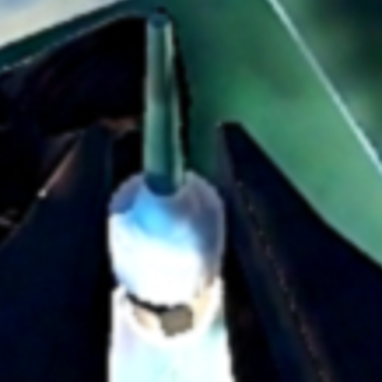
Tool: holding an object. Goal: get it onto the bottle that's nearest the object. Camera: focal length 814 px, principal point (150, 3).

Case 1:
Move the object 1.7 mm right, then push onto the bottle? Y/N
No. That move goes the wrong way. Tilt the object's top 8° left and 3° to the far side, pivoting on its lower end. Move the object 1.7 mm left. Then push it straight on.
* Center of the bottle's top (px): (162, 273)
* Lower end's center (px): (167, 253)
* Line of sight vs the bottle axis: 30°
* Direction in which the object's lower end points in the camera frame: [0.03, 0.72, 0.69]
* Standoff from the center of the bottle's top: 5.6 mm
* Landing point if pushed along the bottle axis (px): (173, 272)
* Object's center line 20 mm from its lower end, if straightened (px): (139, 171)
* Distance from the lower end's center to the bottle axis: 1.7 mm
